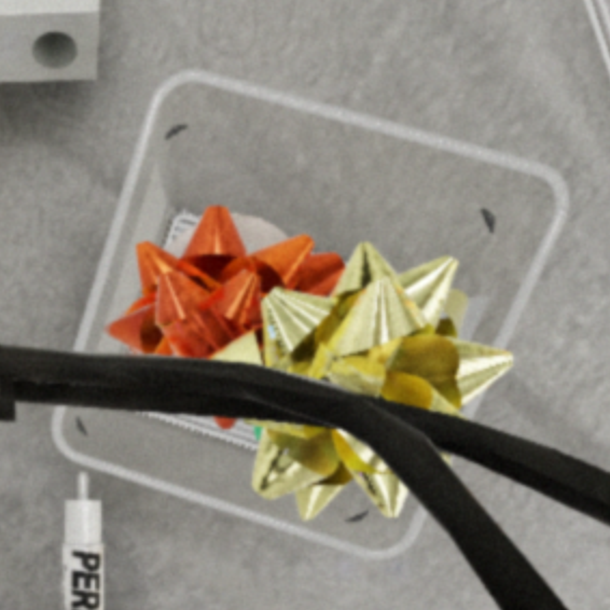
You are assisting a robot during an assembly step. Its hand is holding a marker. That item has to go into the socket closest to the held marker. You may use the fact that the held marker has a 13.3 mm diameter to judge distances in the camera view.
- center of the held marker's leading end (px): x=83, y=471
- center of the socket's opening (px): x=54, y=51
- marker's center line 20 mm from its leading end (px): x=82, y=536
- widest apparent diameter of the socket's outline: 46 px
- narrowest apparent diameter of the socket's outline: 37 px
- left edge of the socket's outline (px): x=32, y=51
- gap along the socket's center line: 128.8 mm
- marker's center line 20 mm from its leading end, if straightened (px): x=84, y=536
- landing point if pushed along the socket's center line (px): x=79, y=80
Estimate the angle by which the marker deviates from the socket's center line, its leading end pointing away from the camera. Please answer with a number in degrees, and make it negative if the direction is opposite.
0
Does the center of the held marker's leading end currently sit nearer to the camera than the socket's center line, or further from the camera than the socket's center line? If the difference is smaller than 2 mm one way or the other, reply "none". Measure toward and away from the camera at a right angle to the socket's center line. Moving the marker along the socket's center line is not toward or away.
further
